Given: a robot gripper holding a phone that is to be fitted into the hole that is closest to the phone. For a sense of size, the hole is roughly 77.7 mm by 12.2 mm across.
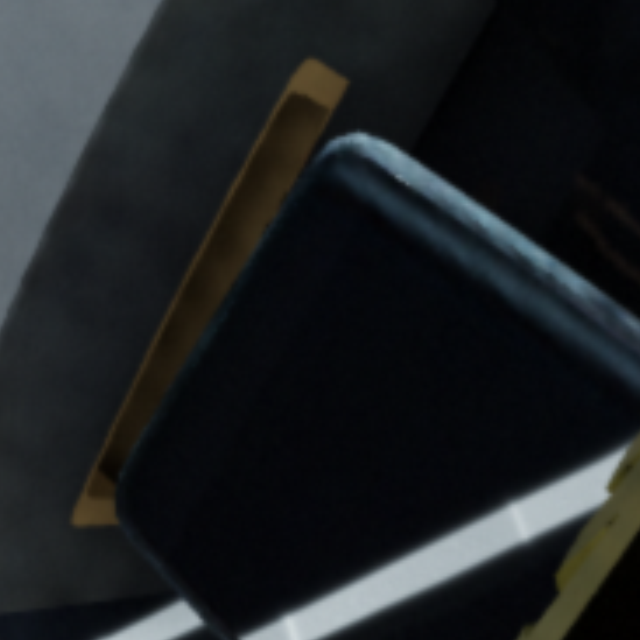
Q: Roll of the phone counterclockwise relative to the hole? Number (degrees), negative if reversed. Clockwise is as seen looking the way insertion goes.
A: -1.4
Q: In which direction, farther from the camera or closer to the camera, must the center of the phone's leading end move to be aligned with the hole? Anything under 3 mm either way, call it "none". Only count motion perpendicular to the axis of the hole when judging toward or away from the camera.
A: none
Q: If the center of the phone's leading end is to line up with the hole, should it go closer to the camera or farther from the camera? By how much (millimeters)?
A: farther, 0.8 mm
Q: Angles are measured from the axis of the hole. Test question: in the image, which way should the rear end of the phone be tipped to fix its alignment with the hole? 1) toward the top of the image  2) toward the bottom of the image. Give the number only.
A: 1
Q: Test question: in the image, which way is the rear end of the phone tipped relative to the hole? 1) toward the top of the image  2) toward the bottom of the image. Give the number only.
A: 2
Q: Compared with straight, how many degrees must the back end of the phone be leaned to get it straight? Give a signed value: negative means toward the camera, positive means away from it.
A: +1.8°
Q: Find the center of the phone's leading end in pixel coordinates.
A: x=226, y=322
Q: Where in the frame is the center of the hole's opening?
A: x=200, y=305
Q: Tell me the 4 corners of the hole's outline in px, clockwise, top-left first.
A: x=290, y=86, x=330, y=109, x=129, y=498, x=82, y=498
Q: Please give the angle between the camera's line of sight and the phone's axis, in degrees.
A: 52.8°
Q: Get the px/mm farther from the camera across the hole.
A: 3.6
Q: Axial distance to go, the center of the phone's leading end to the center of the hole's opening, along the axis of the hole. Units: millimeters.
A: 7.2 mm
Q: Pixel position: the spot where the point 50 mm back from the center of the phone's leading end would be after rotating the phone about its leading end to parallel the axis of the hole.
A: x=463, y=491
